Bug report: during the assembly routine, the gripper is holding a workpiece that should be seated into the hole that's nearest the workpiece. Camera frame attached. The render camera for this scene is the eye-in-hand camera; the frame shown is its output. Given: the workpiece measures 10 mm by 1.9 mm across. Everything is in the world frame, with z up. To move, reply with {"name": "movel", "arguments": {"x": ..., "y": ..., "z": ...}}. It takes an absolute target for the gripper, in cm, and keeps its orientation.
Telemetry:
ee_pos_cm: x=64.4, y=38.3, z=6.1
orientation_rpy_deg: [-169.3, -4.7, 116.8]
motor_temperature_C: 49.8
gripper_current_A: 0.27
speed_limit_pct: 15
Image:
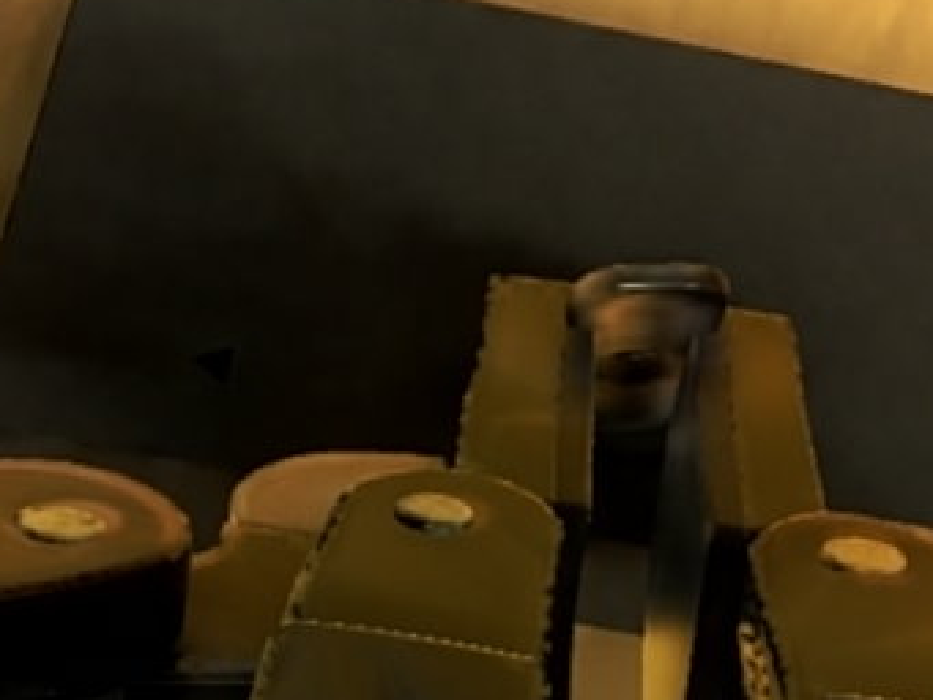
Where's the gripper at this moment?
x=64.4, y=38.3, z=6.1
